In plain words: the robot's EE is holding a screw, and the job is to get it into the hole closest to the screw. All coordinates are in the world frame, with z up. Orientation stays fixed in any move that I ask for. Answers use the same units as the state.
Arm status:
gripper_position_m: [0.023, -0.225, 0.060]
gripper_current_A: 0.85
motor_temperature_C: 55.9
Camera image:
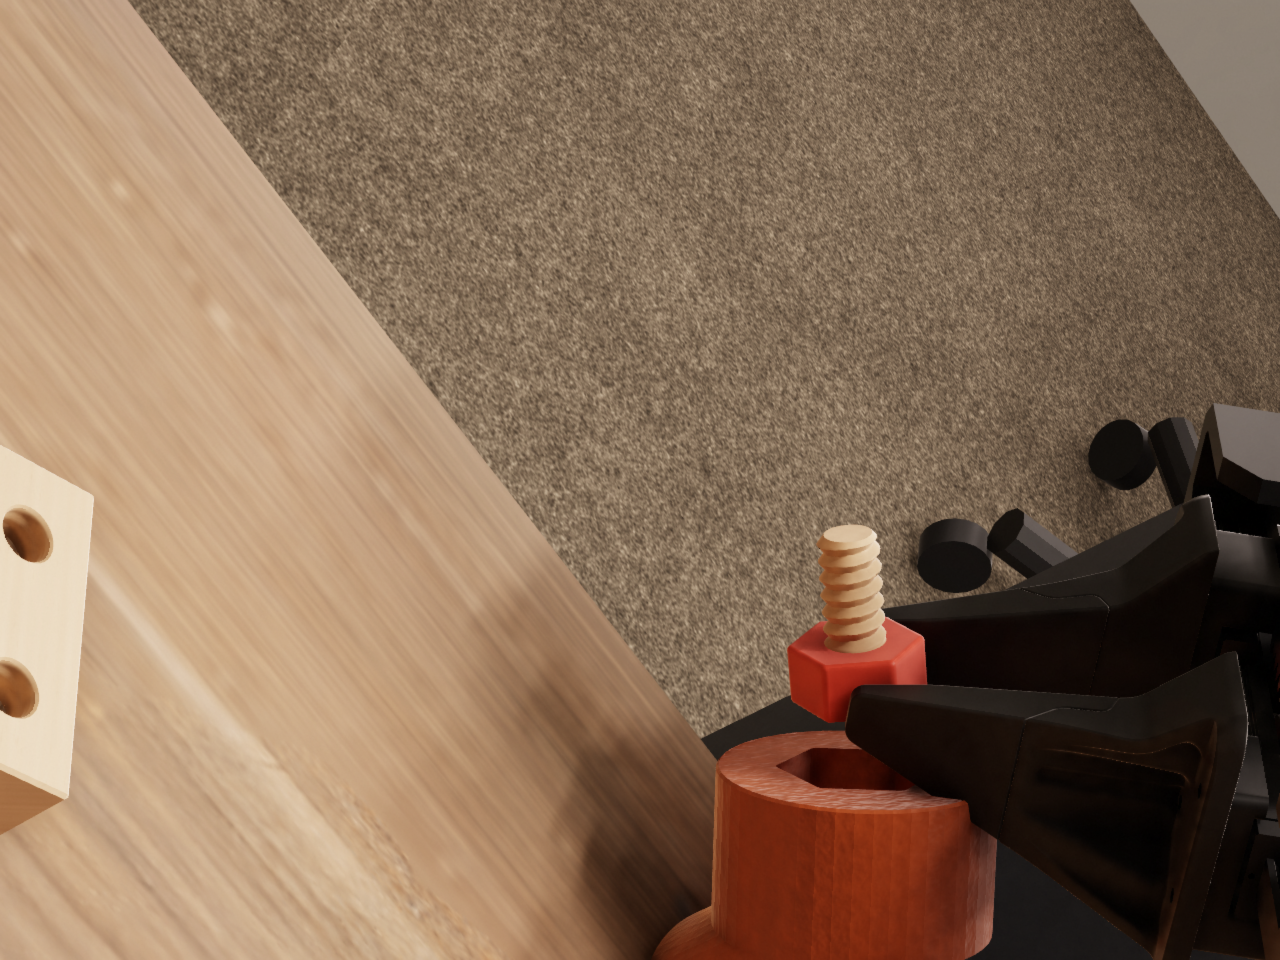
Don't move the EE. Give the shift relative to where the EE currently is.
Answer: [0.000, 0.000, 0.000]
